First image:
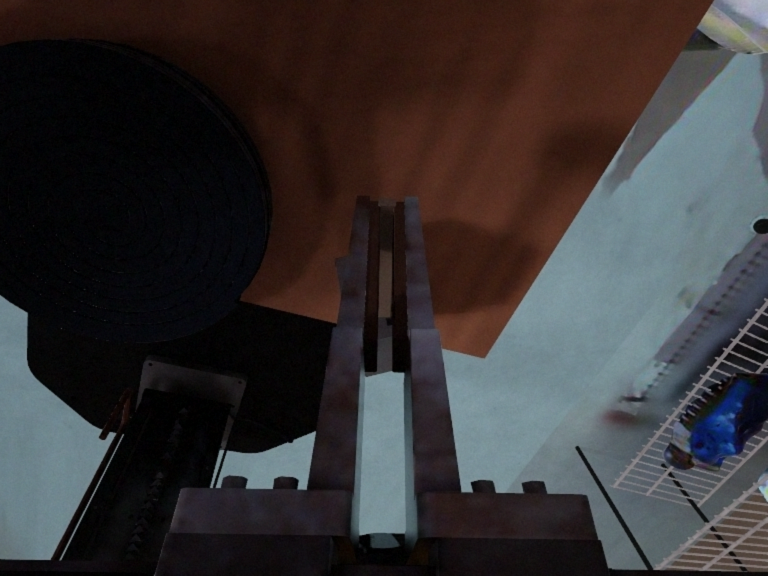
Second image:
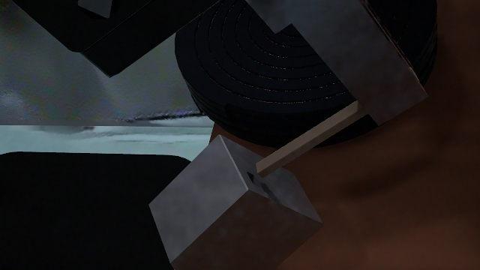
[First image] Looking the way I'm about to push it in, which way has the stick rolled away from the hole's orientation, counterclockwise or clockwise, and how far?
Clockwise, 13°.
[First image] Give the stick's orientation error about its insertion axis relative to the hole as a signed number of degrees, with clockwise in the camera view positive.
13°
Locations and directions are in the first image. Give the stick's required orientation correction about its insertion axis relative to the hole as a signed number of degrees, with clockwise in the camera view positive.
-13°
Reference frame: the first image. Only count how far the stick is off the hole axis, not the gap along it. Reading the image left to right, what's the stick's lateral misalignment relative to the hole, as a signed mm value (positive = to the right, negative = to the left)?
-2.7 mm
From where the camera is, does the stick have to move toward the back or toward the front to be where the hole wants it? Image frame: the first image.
front
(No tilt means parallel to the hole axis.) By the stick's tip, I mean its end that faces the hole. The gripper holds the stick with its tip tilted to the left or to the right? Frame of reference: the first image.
The tip is tilted to the left.
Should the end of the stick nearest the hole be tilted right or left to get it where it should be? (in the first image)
right
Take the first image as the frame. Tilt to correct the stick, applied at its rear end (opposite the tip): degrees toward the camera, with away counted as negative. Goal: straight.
5°
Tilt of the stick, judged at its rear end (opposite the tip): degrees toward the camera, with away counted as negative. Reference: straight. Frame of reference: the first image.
-5°
